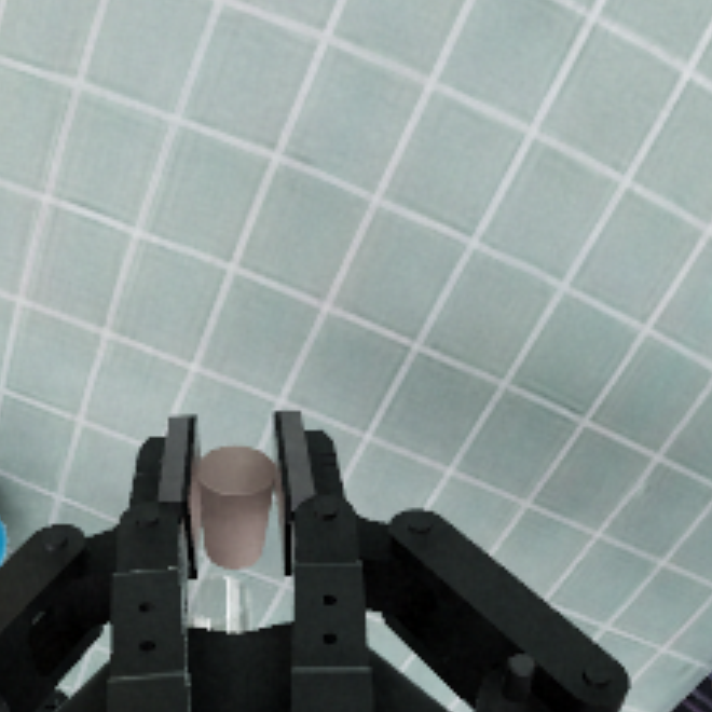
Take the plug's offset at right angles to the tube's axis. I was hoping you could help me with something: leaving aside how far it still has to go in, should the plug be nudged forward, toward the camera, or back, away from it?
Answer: back
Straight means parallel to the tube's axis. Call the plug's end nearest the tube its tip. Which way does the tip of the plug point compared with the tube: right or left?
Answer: Left
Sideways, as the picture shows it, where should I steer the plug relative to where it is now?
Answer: Further left
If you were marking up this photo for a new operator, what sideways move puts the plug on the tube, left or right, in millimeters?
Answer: Left, 5.4 mm
